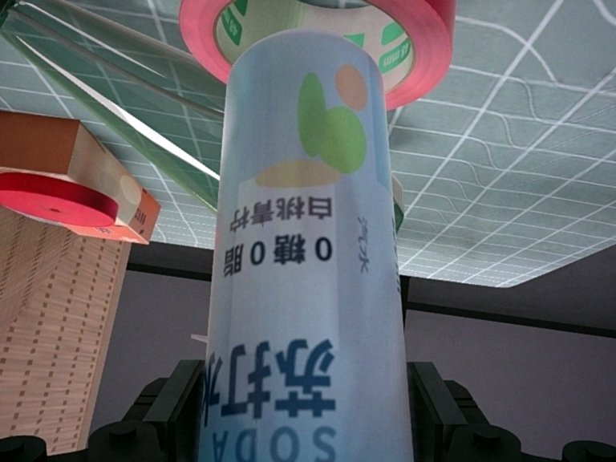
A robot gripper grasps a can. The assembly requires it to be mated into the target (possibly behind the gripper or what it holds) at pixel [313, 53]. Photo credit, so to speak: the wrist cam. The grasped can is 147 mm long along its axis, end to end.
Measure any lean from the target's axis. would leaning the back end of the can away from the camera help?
yes
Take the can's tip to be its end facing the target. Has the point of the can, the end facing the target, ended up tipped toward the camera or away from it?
Away from it
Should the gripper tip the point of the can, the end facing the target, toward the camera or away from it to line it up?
Toward the camera
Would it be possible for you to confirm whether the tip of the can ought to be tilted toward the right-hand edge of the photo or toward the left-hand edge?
It ought to be tilted toward the right-hand edge.
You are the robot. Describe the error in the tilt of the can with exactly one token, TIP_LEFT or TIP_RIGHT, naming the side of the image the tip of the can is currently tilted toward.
TIP_LEFT
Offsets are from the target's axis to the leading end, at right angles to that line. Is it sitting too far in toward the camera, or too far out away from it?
Too far in toward the camera
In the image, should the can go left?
No
